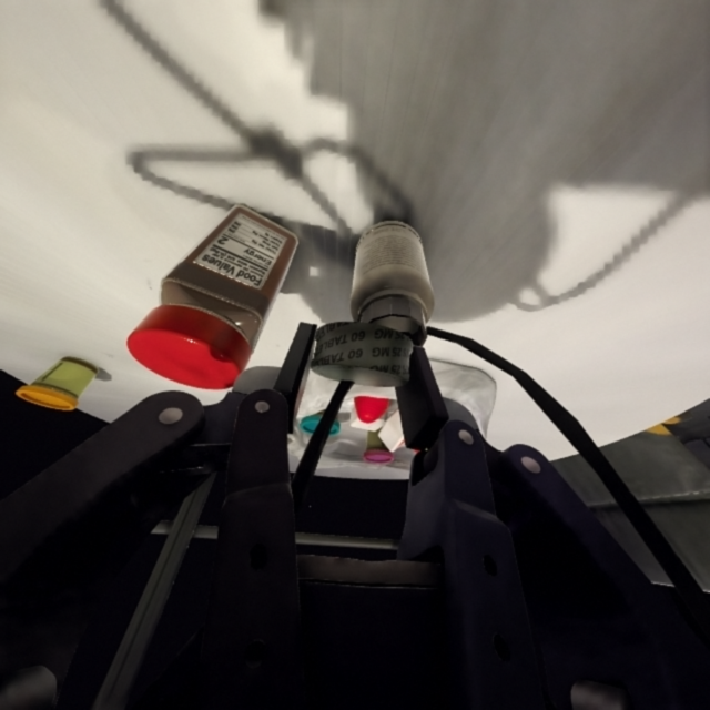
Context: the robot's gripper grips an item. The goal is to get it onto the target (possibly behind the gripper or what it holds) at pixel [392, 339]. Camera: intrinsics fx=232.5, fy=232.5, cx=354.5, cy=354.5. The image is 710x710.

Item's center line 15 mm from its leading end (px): [358, 377]
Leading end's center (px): [363, 342]
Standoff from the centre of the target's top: 16 mm
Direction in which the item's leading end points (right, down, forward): [0.14, -0.95, 0.27]
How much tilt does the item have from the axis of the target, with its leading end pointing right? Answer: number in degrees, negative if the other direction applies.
7
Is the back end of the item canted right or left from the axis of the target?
Left
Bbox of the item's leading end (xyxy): [316, 321, 412, 356]
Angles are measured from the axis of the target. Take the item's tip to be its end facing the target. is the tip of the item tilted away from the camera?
no
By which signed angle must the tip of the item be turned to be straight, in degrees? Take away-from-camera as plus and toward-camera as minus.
+21°
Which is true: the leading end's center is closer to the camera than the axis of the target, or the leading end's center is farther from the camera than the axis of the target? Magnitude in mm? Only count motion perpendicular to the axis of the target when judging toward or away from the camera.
Closer, 16 mm
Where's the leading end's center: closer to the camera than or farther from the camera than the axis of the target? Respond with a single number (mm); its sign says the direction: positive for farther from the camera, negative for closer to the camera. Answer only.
-16
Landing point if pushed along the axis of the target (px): [365, 316]
